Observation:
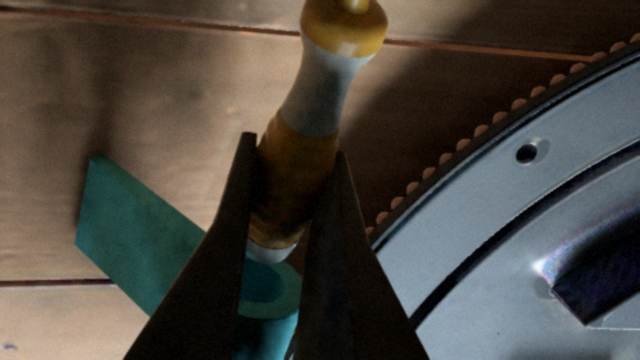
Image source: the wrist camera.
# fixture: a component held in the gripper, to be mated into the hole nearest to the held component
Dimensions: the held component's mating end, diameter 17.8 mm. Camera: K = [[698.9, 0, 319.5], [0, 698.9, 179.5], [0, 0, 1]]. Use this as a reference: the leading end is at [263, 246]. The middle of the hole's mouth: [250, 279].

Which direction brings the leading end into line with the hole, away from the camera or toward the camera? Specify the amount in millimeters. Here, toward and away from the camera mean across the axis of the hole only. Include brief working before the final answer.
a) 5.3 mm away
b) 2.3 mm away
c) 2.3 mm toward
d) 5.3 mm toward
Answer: Leading end at [263, 246], hole at [250, 279]
Gap along the axis ≈ 9.6 mm
Pushed straight in, it lands at [253, 275]
Its miss has a component of 5.1 px away from the camera
Scale that way ≈ 2.2 px/mm
Offset = 5.1 / 2.2 = 2.3 mm
So: c
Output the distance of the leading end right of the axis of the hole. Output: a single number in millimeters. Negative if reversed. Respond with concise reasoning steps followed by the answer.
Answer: Leading end at [263, 246], hole at [250, 279]
Gap along the axis ≈ 9.6 mm
Pushed straight in, it lands at [253, 275]
Its miss has a component of 1.5 px right
Scale that way ≈ 3.75 px/mm
Offset = 1.5 / 3.75 = 0.4 mm
So: 0.4
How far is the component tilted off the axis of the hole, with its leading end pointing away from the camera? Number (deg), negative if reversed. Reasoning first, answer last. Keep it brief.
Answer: If it were straight, the component would be seen about 57° from end-on
It's seen about 38° from end-on
Its rear end leans 57 - 38 = 19° toward the camera, so its leading end points away from the camera
So: 19
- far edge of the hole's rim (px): [257, 260]
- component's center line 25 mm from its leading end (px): [285, 185]
